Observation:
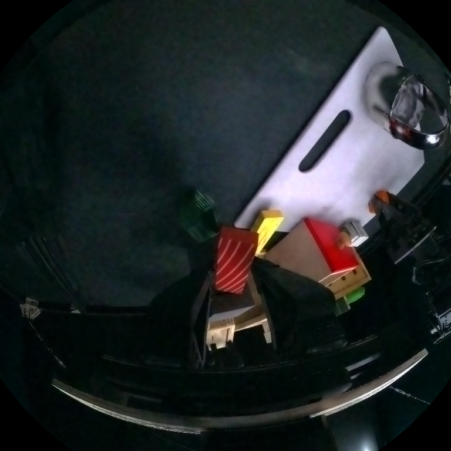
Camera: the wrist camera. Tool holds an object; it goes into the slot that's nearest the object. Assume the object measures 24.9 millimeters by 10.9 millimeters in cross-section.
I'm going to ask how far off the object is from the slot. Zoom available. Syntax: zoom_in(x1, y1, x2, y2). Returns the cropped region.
zoom_in(190, 210, 310, 330)
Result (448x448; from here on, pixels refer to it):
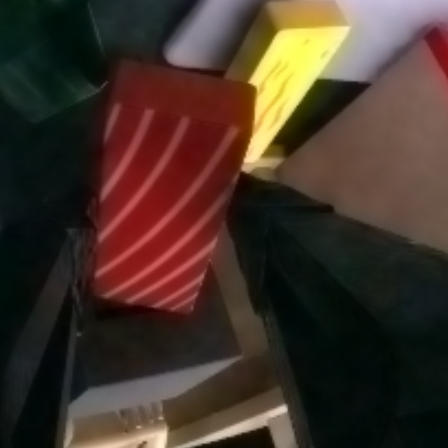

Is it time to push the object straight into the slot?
No. Tilt the object's rear end 14 degrees right and 3 degrees toward the bottom of the picture, pivoting on its leading end. Turn it 27 degrees counterclockwise, as seen from its rear end. Then push it straight in.

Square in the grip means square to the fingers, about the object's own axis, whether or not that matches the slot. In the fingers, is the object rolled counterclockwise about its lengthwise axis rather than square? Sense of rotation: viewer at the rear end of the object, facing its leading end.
no

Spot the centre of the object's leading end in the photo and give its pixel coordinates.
[144, 287]

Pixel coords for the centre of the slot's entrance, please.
[138, 292]

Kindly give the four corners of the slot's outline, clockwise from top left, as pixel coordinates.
[85, 278], [175, 265], [188, 305], [96, 321]

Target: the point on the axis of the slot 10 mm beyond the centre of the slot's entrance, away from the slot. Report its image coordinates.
[151, 278]

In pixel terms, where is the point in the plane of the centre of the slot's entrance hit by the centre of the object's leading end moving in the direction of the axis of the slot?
[139, 292]

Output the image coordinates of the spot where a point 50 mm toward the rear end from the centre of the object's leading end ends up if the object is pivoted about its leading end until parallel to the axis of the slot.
[229, 194]

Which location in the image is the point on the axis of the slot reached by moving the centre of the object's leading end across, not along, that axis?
[142, 287]
